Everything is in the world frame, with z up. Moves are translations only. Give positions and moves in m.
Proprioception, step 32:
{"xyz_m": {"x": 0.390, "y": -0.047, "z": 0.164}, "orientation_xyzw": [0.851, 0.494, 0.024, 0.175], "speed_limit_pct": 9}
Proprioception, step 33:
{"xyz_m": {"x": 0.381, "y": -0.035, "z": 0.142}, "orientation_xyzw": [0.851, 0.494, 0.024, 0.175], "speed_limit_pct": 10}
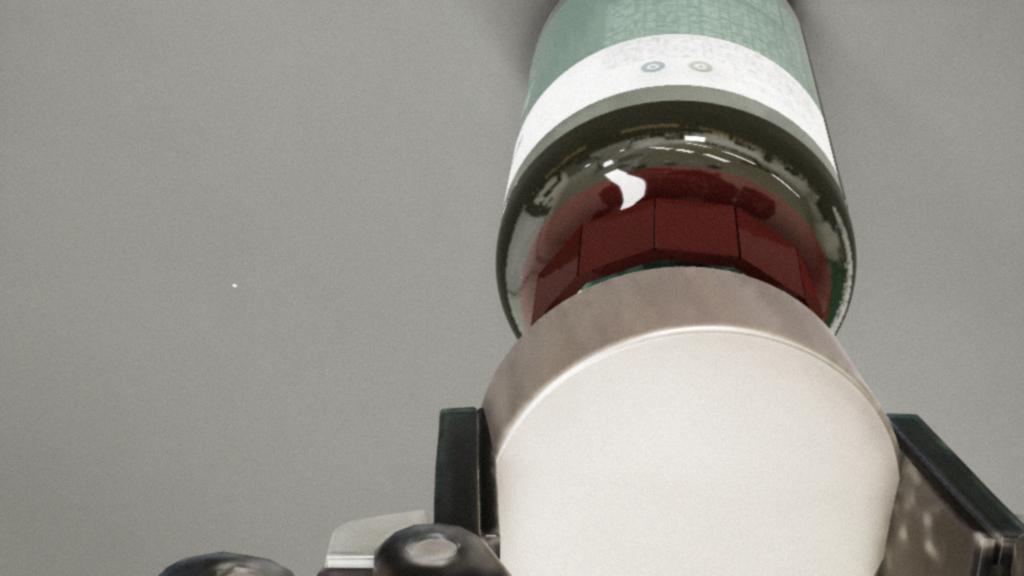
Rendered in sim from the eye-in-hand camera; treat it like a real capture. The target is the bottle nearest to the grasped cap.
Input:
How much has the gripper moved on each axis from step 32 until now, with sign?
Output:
{"x": -0.009, "y": 0.012, "z": -0.022}

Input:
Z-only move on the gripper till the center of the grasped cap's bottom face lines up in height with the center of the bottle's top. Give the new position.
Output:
{"x": 0.381, "y": -0.035, "z": 0.120}

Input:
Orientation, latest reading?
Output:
[0.851, 0.494, 0.024, 0.175]

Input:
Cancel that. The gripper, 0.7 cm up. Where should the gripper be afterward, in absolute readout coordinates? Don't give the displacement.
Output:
{"x": 0.381, "y": -0.035, "z": 0.149}
